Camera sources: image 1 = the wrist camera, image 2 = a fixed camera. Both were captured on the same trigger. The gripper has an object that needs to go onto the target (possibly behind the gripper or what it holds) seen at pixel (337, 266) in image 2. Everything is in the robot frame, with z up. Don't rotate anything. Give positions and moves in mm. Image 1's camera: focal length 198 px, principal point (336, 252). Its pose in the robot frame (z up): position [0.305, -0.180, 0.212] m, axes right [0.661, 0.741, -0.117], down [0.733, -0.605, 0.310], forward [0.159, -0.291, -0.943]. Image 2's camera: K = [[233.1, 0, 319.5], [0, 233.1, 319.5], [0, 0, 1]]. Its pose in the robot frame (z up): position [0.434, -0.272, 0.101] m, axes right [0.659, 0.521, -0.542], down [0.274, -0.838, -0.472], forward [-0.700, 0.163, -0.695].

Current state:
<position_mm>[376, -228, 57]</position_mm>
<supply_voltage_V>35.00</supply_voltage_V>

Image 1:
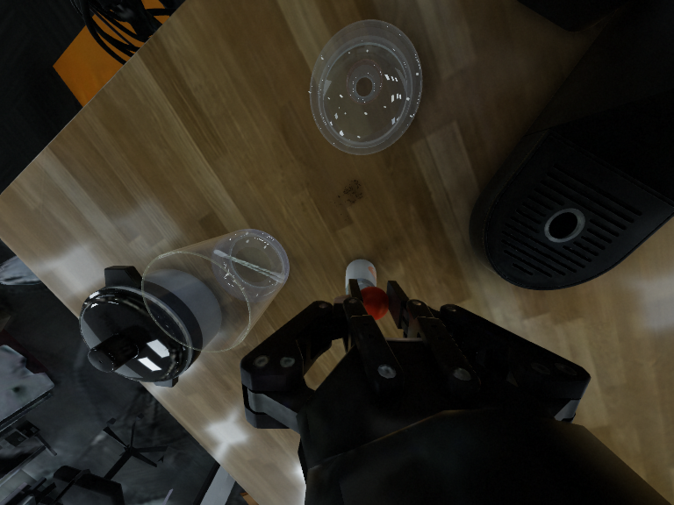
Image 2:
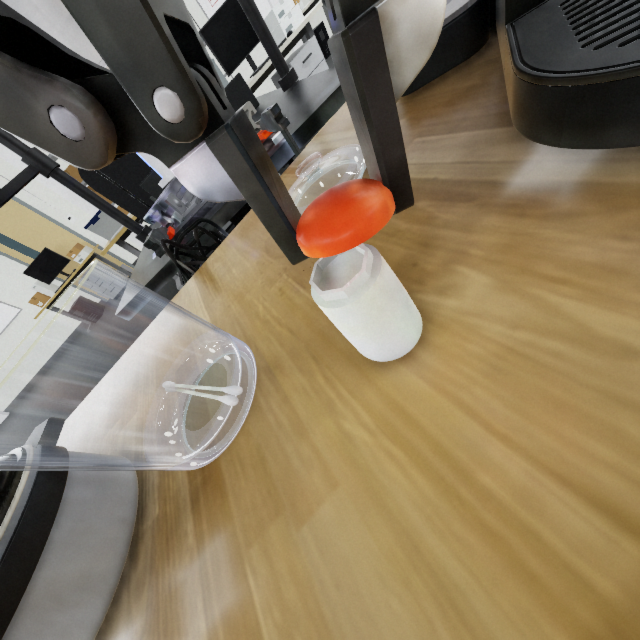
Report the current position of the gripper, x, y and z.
[376, -228, 57]

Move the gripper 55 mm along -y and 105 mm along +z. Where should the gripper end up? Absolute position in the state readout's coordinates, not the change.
[376, -283, 162]

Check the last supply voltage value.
35.00 V

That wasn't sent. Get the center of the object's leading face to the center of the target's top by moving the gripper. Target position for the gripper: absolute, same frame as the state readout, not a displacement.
[369, -234, 46]
